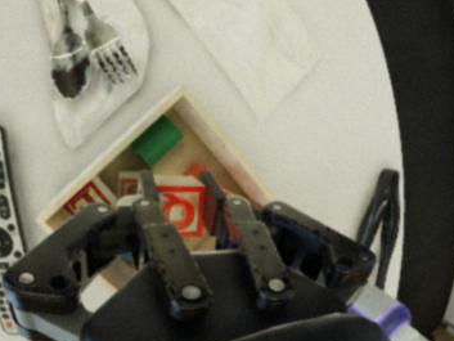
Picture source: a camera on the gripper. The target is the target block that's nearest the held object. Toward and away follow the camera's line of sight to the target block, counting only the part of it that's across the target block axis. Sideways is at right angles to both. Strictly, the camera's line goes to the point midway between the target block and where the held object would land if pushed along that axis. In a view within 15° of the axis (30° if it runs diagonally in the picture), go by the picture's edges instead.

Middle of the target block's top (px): (138, 197)
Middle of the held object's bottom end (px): (168, 198)
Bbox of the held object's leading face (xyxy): [144, 174, 193, 221]
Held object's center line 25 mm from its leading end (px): (176, 210)
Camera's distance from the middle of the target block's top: 22.4 cm
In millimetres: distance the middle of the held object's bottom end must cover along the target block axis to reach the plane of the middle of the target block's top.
Hard to tell from this far: probably 19 to 42 mm. A closer look would settle it.
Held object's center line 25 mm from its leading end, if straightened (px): (176, 210)
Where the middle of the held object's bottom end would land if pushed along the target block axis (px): (160, 186)
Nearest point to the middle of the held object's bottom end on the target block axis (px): (142, 211)
